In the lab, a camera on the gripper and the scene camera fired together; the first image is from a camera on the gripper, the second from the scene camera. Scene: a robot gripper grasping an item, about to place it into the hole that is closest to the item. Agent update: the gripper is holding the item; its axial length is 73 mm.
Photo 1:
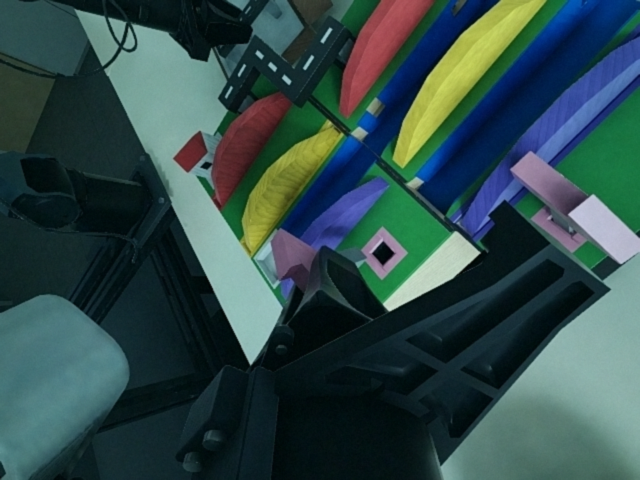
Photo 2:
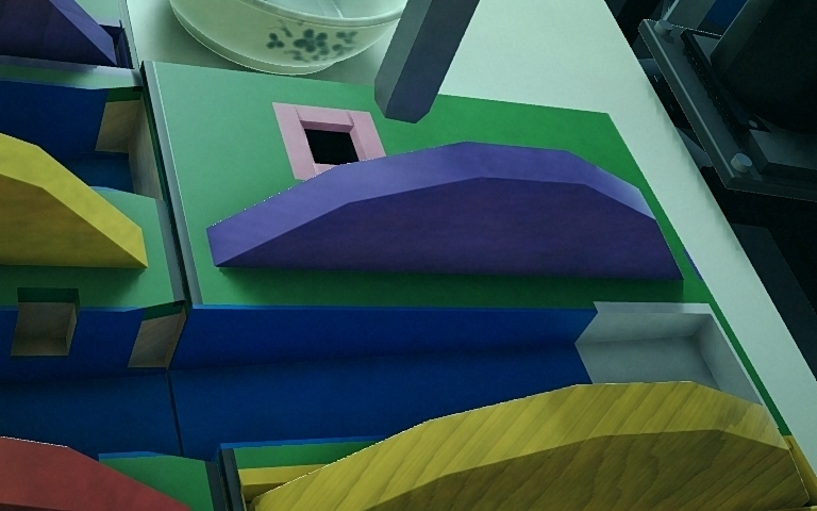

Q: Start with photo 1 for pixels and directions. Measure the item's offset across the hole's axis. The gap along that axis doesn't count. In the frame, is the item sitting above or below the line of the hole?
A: Below
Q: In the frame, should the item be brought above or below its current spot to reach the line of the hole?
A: Above
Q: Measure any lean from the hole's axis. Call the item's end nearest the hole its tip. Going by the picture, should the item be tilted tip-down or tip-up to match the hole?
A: tip-down
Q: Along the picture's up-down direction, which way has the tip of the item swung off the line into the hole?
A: Upward
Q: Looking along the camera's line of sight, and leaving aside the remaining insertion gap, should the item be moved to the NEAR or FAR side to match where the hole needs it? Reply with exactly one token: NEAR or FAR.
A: NEAR
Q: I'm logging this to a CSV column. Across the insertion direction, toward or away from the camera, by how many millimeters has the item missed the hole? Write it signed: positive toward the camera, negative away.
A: -8
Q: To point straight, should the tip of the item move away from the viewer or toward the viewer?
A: toward
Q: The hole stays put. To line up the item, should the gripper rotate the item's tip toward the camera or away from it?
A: Rotate the tip 5.6° toward the camera.
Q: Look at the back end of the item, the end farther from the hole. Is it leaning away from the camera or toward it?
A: Toward it
